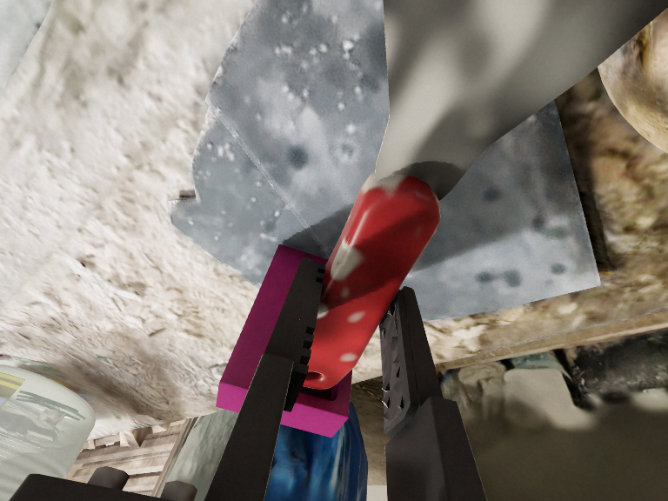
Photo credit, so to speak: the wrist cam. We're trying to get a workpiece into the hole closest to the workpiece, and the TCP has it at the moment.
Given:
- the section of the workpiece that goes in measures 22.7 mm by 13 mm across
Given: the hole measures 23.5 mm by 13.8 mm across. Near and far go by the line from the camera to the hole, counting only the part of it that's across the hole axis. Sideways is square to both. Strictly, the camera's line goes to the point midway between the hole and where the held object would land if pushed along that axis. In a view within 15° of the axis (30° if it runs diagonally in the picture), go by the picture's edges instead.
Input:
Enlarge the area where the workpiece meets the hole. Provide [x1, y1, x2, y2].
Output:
[210, 240, 430, 460]
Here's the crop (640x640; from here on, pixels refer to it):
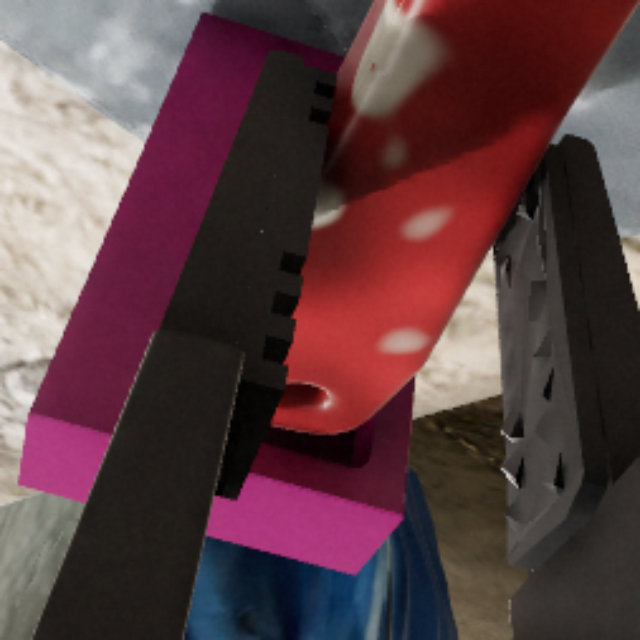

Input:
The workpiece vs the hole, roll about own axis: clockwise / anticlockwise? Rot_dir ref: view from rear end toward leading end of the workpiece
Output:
Anticlockwise

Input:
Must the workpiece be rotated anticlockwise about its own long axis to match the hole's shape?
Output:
No

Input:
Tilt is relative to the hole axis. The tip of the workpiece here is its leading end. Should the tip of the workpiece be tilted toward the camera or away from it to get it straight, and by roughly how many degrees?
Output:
Toward the camera, 3.2°

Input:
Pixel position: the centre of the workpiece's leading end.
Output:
(289, 390)

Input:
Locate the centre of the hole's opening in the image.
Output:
(300, 406)

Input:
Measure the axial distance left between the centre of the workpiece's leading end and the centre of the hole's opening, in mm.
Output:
2 mm

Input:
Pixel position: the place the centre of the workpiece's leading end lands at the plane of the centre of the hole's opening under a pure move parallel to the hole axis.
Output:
(285, 398)
